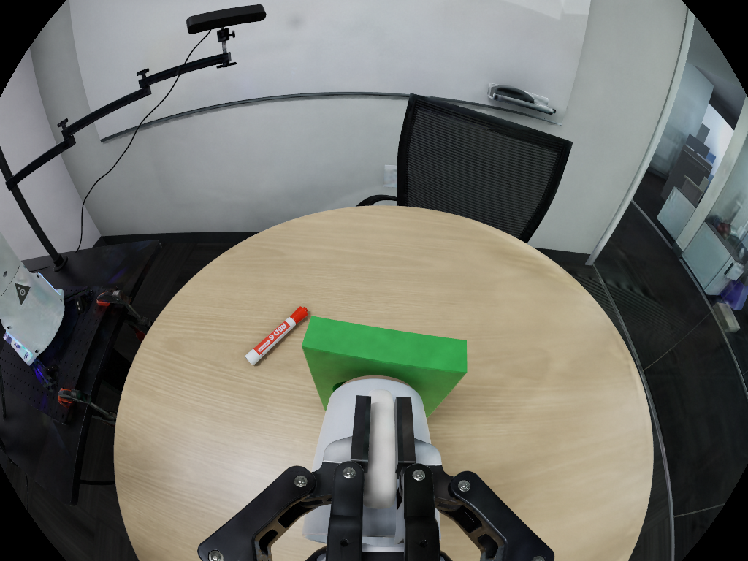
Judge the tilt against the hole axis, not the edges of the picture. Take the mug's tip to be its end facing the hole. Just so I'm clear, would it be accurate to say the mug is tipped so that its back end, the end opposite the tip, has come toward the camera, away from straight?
Yes
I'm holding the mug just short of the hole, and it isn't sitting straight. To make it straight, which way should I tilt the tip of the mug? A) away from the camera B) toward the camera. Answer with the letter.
B
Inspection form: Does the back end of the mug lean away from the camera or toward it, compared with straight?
The back end leans 17° toward the camera.
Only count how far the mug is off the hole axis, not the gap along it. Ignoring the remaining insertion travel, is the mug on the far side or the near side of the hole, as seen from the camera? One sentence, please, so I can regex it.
It is on the near side.
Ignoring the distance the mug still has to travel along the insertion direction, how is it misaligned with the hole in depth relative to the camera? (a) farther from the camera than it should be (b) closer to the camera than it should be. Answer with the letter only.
b
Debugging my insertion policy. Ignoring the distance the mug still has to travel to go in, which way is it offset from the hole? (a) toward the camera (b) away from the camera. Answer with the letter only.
a
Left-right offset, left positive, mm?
-2.1 mm
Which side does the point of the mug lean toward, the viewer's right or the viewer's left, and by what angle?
The viewer's left, 6°
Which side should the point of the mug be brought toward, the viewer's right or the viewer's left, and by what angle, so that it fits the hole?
The viewer's right, 6°
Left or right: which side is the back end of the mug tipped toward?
Right
